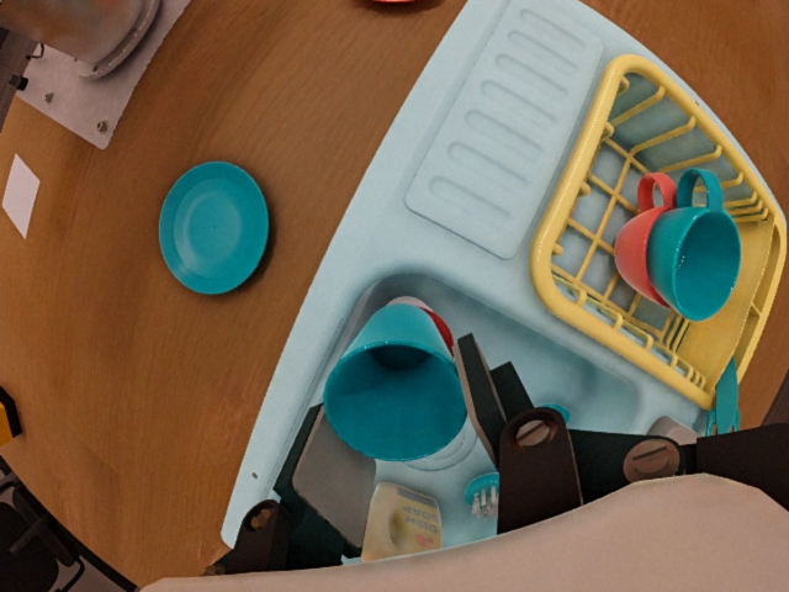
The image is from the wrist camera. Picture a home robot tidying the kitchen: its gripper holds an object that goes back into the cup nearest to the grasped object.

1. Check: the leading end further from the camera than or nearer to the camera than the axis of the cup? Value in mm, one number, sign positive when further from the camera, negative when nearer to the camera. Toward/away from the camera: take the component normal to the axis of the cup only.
-7.5
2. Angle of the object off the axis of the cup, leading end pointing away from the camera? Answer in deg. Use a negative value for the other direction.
-5
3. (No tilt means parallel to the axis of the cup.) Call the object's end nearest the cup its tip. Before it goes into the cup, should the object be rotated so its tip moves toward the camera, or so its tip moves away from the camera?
It should be rotated so its tip moves away from the camera.
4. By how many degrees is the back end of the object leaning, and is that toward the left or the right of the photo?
2°, toward the left.
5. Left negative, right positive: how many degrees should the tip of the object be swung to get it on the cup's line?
-2°
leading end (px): (401, 338)
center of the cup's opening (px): (407, 352)
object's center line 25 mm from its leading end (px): (399, 364)
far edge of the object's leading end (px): (401, 370)
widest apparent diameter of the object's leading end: 73 px
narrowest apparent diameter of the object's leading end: 68 px
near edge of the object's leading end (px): (400, 302)
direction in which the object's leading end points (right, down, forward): [0.05, -0.26, 0.96]
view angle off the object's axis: 22 degrees
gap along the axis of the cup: 3.5 mm
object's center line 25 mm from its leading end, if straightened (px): (400, 358)
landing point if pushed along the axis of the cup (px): (401, 335)
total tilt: 5 degrees
